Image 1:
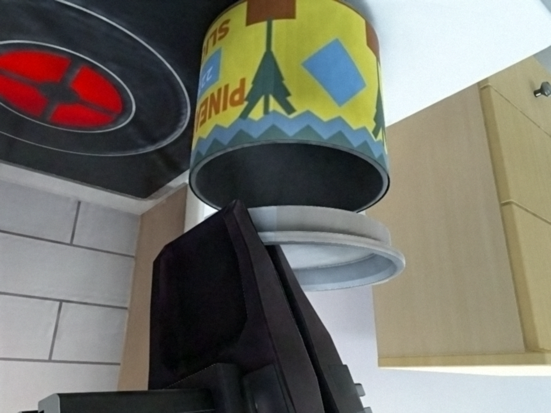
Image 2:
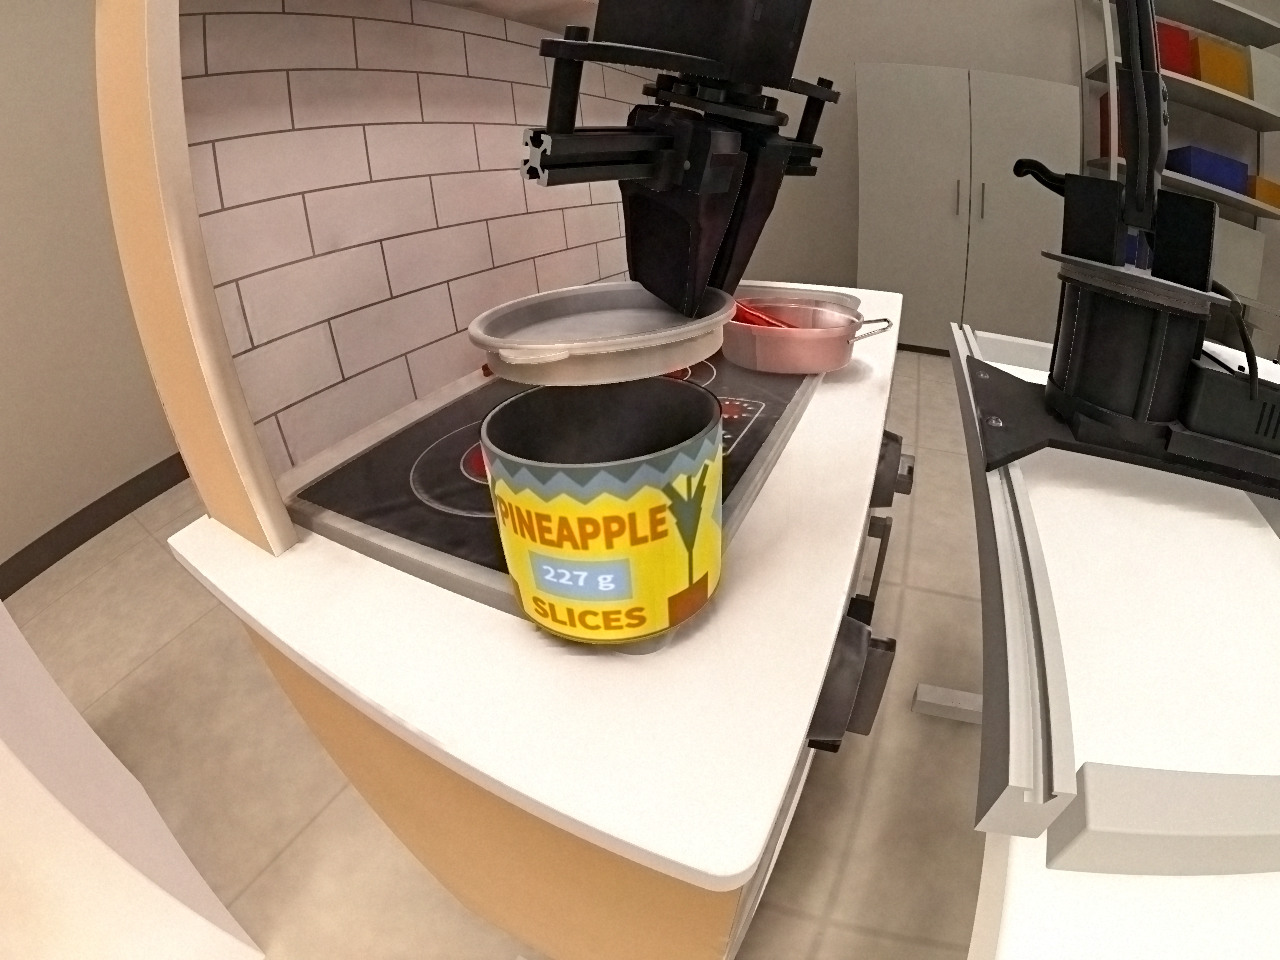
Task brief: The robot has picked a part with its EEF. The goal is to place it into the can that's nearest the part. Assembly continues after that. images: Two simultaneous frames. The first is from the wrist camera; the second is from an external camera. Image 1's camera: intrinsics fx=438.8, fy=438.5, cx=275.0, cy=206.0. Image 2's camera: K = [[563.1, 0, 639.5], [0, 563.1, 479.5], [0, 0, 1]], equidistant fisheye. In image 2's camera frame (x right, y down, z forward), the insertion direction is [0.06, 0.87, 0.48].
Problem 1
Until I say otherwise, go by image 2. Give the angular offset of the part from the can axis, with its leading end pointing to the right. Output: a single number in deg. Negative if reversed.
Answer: 1
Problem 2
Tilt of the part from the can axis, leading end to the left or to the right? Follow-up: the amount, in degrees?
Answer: Right, 1°
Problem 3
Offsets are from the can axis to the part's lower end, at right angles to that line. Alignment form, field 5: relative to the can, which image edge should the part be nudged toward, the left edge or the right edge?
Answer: Left edge
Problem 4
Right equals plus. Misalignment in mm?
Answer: 2.9 mm
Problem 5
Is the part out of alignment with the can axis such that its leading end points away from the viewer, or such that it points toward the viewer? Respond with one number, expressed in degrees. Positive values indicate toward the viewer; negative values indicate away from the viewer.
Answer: -1
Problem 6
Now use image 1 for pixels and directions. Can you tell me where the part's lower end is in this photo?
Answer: [290, 239]
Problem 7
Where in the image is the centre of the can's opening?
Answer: [288, 190]
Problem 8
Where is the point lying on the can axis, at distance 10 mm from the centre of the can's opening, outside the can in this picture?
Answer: [288, 219]
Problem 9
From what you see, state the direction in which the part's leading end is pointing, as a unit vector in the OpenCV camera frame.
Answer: [0.01, -0.93, 0.36]
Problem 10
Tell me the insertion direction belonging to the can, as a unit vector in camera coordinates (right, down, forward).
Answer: [0.02, -0.93, 0.37]
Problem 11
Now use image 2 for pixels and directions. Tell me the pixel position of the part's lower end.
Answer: [604, 344]
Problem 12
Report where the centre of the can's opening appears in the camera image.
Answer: [599, 411]
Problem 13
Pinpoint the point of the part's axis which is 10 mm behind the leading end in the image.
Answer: [600, 305]
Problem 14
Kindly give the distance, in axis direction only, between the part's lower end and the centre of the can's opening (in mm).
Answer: 17.6 mm
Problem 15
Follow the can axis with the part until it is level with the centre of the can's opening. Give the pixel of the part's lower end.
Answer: [610, 410]
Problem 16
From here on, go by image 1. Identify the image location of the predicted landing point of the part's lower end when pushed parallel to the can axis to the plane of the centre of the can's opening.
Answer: [290, 186]
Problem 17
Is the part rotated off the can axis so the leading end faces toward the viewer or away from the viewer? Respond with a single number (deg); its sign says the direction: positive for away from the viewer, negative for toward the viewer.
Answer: -1
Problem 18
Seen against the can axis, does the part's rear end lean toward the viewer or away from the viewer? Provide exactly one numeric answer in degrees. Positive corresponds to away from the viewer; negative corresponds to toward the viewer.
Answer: 1
